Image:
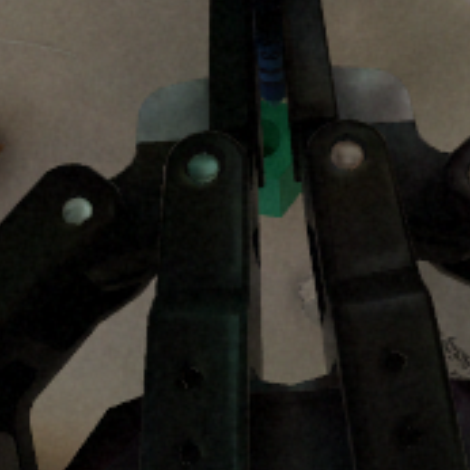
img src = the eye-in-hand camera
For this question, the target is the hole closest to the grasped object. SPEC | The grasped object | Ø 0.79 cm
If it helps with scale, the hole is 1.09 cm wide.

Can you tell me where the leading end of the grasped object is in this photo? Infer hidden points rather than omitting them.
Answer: (275, 103)

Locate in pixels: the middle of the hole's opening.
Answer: (259, 137)

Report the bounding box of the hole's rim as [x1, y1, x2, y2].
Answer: [238, 118, 281, 158]

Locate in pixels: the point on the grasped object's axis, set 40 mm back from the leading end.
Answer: (268, 22)

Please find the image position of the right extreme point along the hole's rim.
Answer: (281, 135)

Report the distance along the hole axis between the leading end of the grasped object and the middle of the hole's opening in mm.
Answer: 1.8 mm

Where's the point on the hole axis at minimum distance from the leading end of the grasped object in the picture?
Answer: (259, 135)

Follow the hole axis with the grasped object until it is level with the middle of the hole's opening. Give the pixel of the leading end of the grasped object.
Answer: (275, 106)

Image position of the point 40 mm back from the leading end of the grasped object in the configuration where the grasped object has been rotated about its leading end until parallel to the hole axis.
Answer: (269, 26)

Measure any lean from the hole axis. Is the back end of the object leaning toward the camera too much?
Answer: No

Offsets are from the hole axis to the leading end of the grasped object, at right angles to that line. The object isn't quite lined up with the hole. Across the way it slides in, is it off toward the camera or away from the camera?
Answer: away

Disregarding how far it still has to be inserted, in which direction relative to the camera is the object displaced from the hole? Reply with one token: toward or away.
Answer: away

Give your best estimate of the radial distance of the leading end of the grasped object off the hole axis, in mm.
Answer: 9.6 mm
